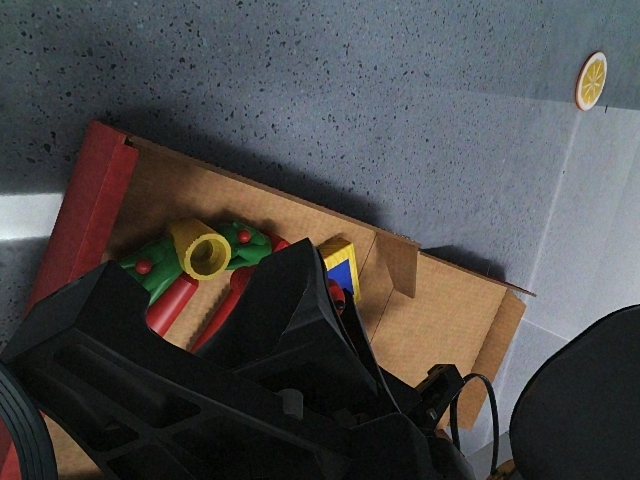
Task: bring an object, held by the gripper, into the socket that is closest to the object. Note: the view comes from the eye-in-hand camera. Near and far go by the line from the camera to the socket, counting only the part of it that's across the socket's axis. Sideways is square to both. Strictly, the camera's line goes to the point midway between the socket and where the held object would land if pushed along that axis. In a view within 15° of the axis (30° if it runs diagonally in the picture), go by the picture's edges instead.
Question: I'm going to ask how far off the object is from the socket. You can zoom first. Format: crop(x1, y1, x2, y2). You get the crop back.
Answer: crop(160, 210, 270, 320)
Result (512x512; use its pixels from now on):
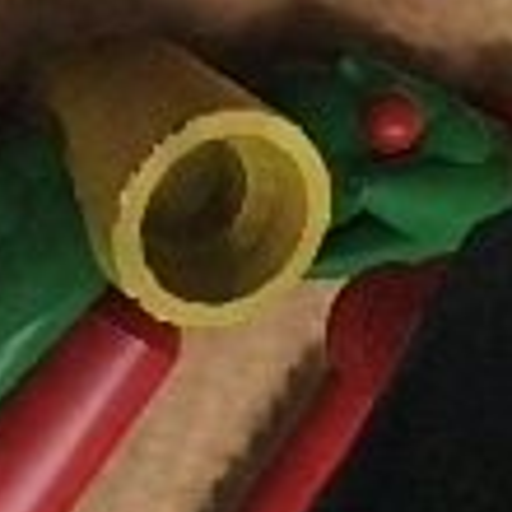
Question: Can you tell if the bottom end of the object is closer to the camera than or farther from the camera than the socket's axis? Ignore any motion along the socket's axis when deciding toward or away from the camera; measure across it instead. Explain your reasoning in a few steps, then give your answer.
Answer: Leading end at x=377, y=326, socket at x=226, y=220
Gap along the axis ≈ 35.6 mm
Pushed straight in, it lands at x=200, y=193
Its miss has a component of 37.3 px closer to the camera
Scale that way ≈ 8.34 px/mm
Offset = 37.3 / 8.34 = 4.5 mm
So: Closer
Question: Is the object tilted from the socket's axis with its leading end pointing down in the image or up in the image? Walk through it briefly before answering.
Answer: Leading end at x=377, y=326
10 mm back along its center line: x=444, y=343
If it were straight, that would be at x=435, y=370
The difference has a component of 26.9 px up in the image
At about 11.81 px/mm, that's 26.9 / 11.81 = 2.3 mm
Its back end leans asin(2.3 / 10) = 13° that way, so its leading end points down in the image
So: Down
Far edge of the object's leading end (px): x=422, y=359
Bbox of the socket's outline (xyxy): [140, 133, 307, 303]
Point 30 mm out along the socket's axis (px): x=373, y=331
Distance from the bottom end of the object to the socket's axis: 4.5 mm
